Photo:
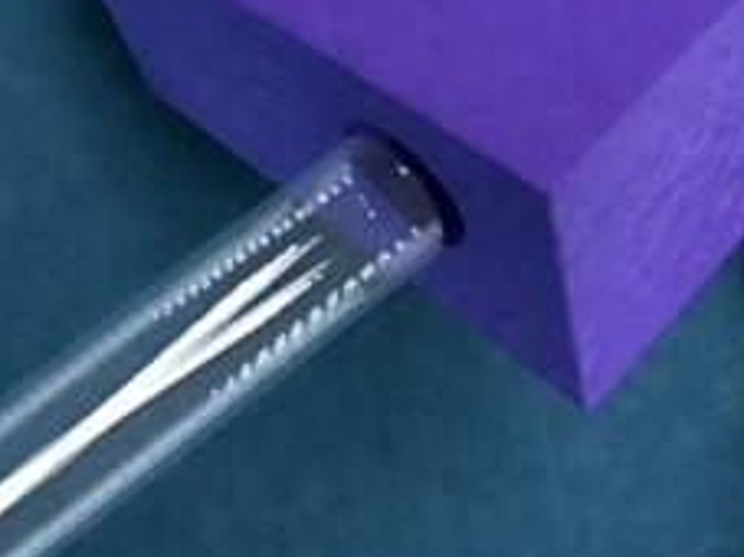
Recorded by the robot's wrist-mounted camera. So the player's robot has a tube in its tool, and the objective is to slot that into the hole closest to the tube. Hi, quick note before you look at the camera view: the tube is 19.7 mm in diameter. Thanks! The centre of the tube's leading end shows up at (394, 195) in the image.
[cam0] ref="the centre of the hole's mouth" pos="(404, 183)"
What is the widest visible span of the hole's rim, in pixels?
168

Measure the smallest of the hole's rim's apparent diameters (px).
54

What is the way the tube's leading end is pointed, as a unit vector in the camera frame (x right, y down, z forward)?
[0.74, -0.57, 0.35]

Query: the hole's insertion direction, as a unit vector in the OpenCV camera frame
[0.70, -0.66, 0.27]

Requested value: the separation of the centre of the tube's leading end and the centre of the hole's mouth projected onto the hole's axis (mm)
7.1

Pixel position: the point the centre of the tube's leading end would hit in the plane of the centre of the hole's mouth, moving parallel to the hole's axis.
(429, 162)

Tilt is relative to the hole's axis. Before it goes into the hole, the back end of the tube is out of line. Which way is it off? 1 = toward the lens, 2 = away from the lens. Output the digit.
1

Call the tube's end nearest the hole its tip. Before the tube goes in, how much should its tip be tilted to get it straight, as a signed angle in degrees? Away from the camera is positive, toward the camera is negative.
-4.9°

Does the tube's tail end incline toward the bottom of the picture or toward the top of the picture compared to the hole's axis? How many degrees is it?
5.5 deg up

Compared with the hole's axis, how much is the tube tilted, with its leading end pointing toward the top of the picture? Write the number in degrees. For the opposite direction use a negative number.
-5.5

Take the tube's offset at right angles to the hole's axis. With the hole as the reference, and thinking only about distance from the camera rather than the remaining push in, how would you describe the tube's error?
Closer to the camera than the target

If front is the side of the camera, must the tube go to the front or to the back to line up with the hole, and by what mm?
To the back, 14.4 mm.

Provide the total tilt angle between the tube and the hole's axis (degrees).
7.3
